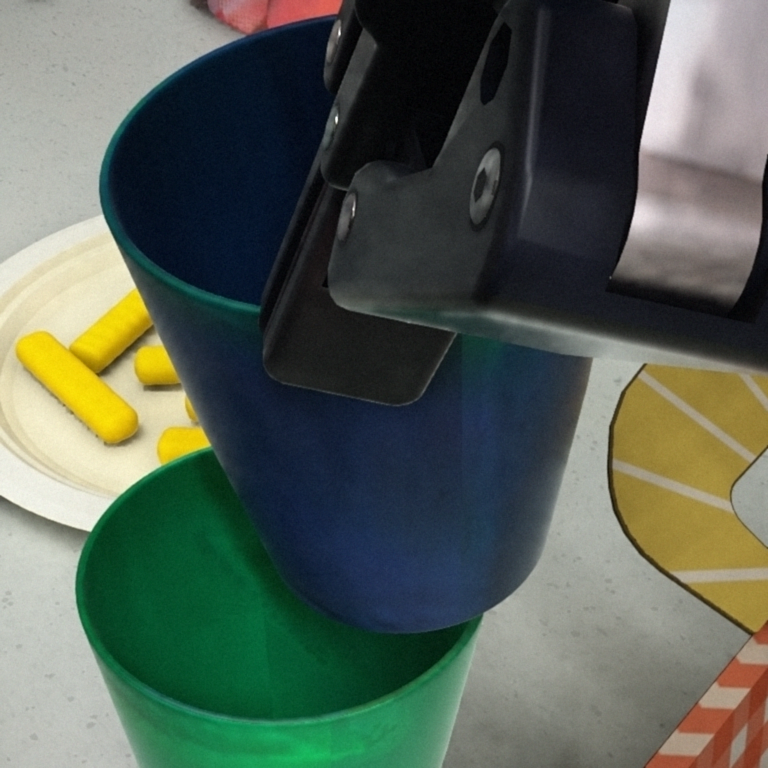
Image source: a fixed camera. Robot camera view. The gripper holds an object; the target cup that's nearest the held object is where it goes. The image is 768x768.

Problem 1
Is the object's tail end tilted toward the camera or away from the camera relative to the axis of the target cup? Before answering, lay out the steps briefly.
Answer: Bottom at [408, 523]
20 mm back along its center line: [399, 446]
If it were straight, that would be at [409, 438]
The difference has a component of 6.7 px toward the camera
At about 3.65 px/mm, that's 6.7 / 3.65 = 1.8 mm
Its tail end leans asin(1.8 / 20) = 5° that way, so its bottom points away from the camera
=> Toward
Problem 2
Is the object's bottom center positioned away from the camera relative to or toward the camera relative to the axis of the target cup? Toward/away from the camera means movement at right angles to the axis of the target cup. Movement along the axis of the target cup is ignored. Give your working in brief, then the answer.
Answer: Bottom at [408, 523], target cup at [284, 563]
Gap along the axis ≈ 14.1 mm
Pushed straight in, it lands at [407, 579]
Its miss has a component of 18.7 px toward the camera
Scale that way ≈ 3.7 px/mm
Offset = 18.7 / 3.7 = 5.1 mm
=> Toward
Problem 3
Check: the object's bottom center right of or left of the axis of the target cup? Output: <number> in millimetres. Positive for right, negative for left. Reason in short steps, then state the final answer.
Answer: Bottom at [408, 523], target cup at [284, 563]
Gap along the axis ≈ 14.1 mm
Pushed straight in, it lands at [407, 579]
Its miss has a component of 122.6 px right
Scale that way ≈ 5.29 px/mm
Offset = 122.6 / 5.29 = 23.2 mm
=> 23.2
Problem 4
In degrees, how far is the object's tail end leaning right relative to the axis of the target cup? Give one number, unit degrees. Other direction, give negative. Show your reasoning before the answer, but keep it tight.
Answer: Bottom at [408, 523]
20 mm back along its center line: [399, 446]
If it were straight, that would be at [409, 438]
The difference has a component of 10.4 px left
At about 5.73 px/mm, that's 10.4 / 5.73 = 1.8 mm
Its tail end leans asin(1.8 / 20) = 5° that way, so its bottom points right
=> -5
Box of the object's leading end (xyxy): [268, 424, 550, 636]
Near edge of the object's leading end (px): [416, 635]
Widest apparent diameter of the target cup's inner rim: 401 px
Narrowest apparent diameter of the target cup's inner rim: 278 px
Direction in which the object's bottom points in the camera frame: [0.09, 0.73, 0.68]
